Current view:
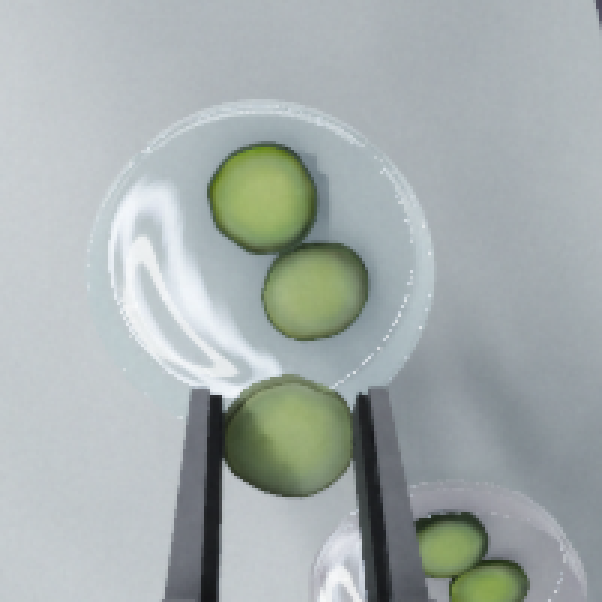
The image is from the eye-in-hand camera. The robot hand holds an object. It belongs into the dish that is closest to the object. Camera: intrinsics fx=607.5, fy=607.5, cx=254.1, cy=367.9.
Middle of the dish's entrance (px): (259, 294)
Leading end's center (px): (285, 432)
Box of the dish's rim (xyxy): [92, 114, 428, 433]
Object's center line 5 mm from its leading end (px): (286, 440)
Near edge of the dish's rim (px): (250, 113)
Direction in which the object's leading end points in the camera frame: [-0.01, -0.31, 0.95]
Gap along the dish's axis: 37.2 mm
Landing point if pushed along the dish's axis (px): (280, 361)
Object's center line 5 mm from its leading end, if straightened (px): (286, 444)
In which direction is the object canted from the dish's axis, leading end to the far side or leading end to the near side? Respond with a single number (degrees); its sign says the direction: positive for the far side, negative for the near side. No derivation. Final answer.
10.4
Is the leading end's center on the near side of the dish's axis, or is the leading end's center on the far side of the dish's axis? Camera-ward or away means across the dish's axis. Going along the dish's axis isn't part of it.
Far side
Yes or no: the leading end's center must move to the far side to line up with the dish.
No
